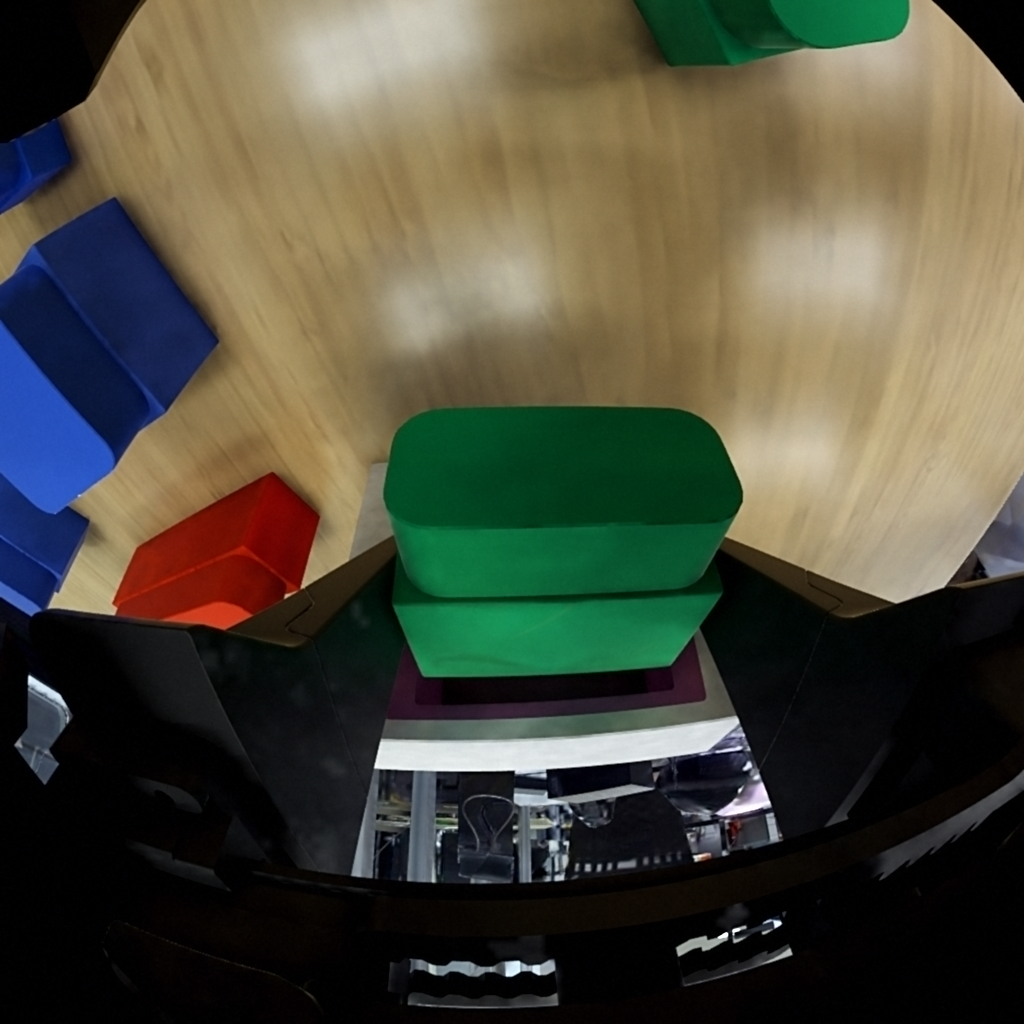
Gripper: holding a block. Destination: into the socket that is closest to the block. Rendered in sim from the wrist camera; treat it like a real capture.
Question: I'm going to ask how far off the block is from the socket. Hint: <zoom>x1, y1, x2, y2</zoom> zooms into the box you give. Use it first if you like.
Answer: <zoom>280, 350, 700, 770</zoom>
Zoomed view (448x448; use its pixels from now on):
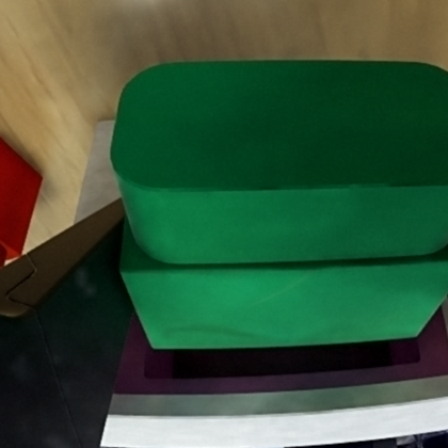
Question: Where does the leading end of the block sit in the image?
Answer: (283, 286)
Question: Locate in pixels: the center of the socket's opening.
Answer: (278, 309)
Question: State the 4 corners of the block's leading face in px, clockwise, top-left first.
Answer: (158, 235), (395, 228), (418, 337), (151, 348)
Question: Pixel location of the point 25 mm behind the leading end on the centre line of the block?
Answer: (291, 231)
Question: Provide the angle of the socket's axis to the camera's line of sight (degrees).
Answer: 25.9°
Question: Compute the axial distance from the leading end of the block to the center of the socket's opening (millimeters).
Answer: 5.3 mm
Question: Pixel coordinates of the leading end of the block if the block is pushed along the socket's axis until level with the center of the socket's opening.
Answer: (283, 296)
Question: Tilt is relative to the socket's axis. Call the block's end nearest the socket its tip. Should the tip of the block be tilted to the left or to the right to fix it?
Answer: The tip should be tilted to the right.
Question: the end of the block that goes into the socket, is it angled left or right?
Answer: left
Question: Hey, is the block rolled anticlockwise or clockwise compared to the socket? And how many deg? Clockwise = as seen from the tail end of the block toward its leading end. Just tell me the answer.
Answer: Anticlockwise, 0.8°
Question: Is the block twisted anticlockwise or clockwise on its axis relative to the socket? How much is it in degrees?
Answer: Anticlockwise, 0.8°
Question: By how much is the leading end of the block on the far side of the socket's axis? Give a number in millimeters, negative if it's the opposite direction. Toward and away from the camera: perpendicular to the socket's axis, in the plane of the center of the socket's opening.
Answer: +3.6
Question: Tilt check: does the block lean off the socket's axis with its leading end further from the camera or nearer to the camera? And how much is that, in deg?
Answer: Further, 1.8°
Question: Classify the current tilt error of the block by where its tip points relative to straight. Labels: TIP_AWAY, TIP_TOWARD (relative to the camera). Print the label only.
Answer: TIP_AWAY
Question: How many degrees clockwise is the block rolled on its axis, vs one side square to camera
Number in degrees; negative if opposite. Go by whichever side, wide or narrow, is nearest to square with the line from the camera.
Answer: -11.4
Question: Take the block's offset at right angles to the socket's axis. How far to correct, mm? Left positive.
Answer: 1.3 mm
